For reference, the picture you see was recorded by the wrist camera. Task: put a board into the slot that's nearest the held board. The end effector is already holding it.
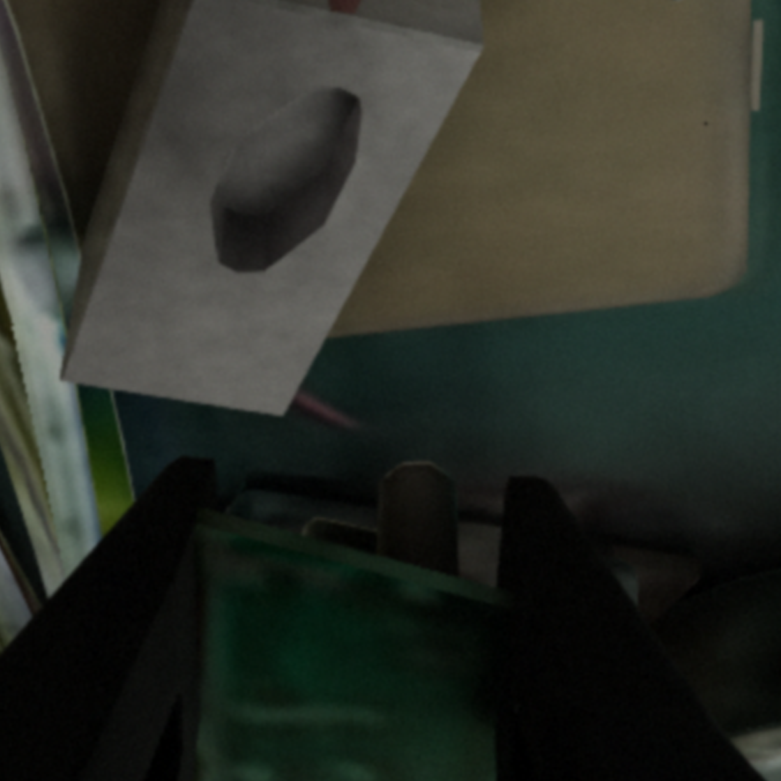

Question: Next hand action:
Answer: Tilt the board's tail end 8° further from the camera, pivoting on its leading end. Move the board 7 mm to the left and 3 mm further from the camera. Then guide it straight in.

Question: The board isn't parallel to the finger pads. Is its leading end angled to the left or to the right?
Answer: left

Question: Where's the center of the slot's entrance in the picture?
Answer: (280, 184)

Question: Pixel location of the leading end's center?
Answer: (353, 567)

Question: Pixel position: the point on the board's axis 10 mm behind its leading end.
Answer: (354, 700)

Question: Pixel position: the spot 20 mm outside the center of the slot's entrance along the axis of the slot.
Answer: (271, 367)

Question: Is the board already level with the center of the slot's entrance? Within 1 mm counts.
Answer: no

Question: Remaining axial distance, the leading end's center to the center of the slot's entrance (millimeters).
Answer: 38 mm

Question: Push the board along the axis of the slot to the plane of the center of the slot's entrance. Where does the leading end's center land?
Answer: (354, 169)

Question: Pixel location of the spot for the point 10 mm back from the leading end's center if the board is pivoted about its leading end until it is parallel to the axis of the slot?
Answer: (353, 709)

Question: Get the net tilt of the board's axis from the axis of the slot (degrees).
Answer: 8°
